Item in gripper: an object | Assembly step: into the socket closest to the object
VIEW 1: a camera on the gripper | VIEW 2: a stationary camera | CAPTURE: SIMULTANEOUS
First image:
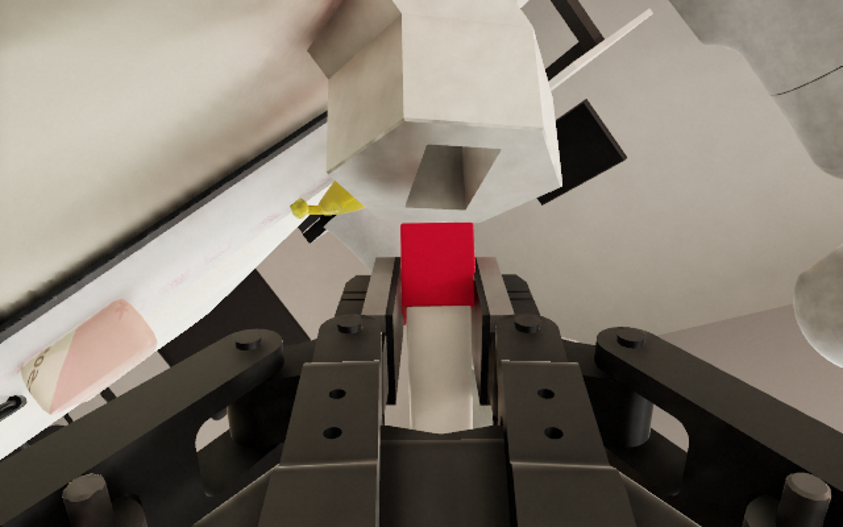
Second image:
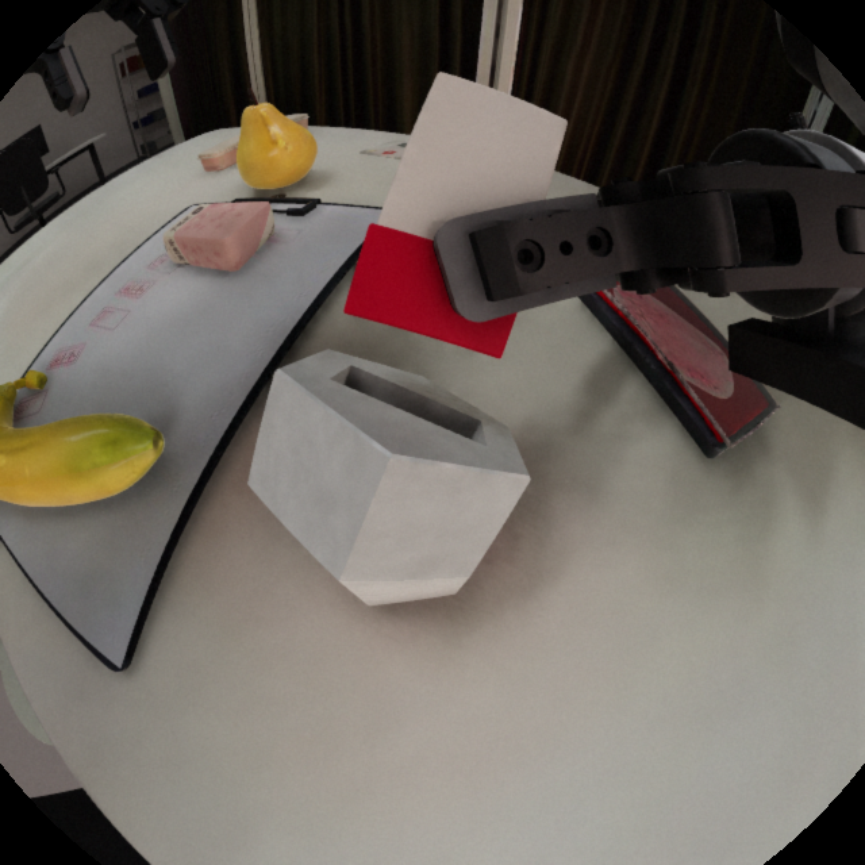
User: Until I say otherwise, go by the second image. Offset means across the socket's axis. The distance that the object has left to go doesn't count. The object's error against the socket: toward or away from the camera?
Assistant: Away
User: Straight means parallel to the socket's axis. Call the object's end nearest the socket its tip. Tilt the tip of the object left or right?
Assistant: Left
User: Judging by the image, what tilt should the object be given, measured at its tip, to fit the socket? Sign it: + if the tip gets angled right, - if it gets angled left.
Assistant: -6.0°
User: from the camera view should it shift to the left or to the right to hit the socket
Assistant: to the right
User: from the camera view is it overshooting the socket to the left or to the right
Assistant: to the left
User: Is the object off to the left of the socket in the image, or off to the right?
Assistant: It's off to the left.
